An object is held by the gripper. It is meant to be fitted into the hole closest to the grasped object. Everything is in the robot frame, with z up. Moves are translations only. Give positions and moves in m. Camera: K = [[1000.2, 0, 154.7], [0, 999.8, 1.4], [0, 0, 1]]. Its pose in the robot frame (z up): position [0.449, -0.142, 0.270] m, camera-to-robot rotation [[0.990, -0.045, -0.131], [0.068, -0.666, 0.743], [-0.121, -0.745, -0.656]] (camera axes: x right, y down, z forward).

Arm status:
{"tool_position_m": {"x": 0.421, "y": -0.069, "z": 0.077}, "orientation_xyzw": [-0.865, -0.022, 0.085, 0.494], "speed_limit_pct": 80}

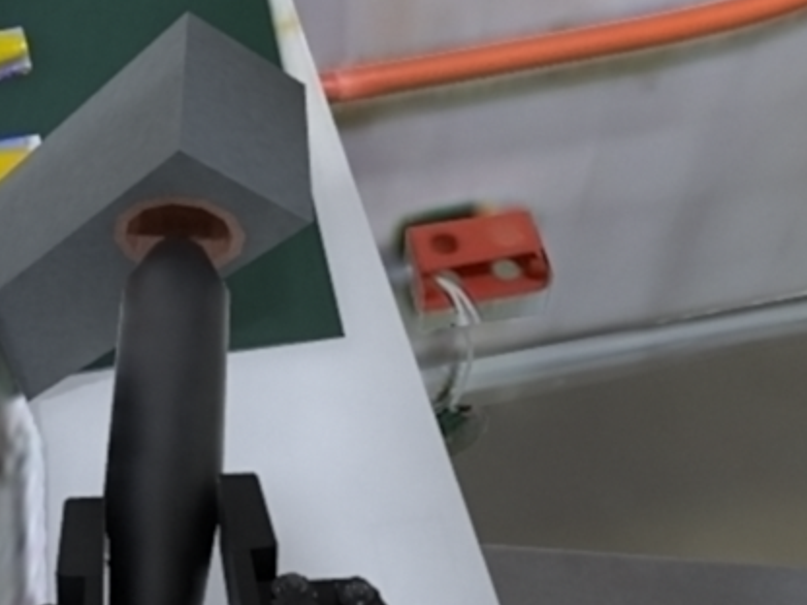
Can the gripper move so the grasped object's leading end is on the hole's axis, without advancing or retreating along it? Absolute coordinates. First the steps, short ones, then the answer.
Now at {"x": 0.421, "y": -0.069, "z": 0.077}
Move by {"x": 0.001, "y": 0.000, "z": 0.005}
x: 0.421 + 0.001 = 0.422
y: -0.069 + 0.000 = -0.069
z: 0.077 + 0.005 = 0.082
Answer: {"x": 0.422, "y": -0.069, "z": 0.082}
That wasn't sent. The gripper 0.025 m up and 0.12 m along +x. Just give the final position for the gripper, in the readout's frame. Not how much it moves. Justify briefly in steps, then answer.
Now at {"x": 0.421, "y": -0.069, "z": 0.077}
Move by {"x": 0.120, "y": 0.000, "z": 0.025}
x: 0.421 + 0.120 = 0.541
y: -0.069 + 0.000 = -0.069
z: 0.077 + 0.025 = 0.102
Answer: {"x": 0.541, "y": -0.069, "z": 0.102}
